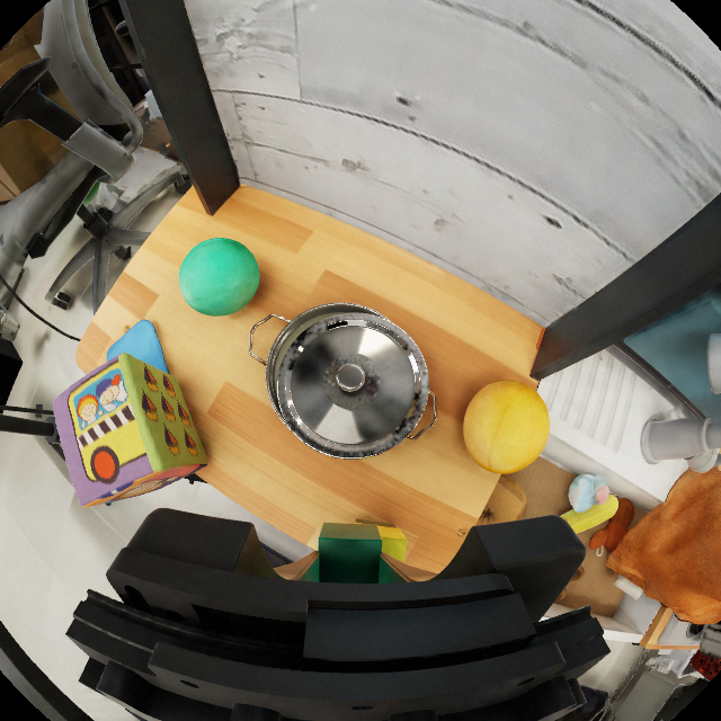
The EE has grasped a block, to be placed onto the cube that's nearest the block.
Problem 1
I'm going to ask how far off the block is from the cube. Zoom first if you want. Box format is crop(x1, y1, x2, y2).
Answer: crop(240, 460, 460, 680)
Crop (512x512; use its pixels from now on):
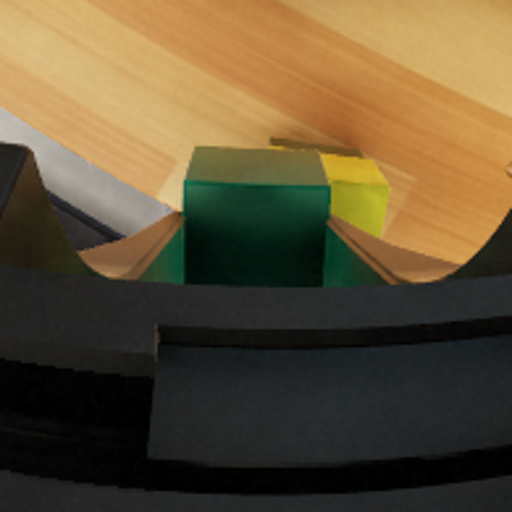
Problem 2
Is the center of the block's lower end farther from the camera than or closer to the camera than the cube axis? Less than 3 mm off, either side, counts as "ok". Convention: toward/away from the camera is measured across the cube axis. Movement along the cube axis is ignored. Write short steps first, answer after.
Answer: Leading end at [254, 204], cube at [320, 234]
Gap along the axis ≈ 4.0 mm
Pushed straight on, it lands at [254, 199]
Its miss has a component of 40.6 px closer to the camera
Scale that way ≈ 3.73 px/mm
Offset = 40.6 / 3.73 = 10.9 mm
So: Closer
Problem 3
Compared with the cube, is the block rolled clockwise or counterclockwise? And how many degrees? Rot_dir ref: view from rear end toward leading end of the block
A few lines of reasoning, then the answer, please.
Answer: Across its leading end, its midline runs from [192, 201] to [316, 206]
Matched to the cube, that would run from [193, 193] to [316, 213]
So it's rolled about 7° counterclockwise
So: Counterclockwise, 7 degrees
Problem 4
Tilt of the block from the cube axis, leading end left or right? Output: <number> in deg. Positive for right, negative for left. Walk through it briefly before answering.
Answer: Leading end at [254, 204]
20 mm back along its center line: [254, 234]
If it were straight, that would be at [253, 232]
The difference has a component of 0.8 px right
At about 4.82 px/mm, that's 0.8 / 4.82 = 0.2 mm
Its rear end leans asin(0.2 / 20) = 1° that way, so its leading end points left
So: -1
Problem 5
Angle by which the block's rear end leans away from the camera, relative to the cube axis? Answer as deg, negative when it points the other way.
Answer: 1
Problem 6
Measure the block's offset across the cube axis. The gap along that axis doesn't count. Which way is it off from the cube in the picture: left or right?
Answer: Left
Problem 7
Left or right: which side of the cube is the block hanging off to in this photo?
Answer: left
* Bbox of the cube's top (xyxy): [248, 170, 392, 293]
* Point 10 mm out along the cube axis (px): [323, 248]
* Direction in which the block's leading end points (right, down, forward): [-0.03, 0.23, 0.97]
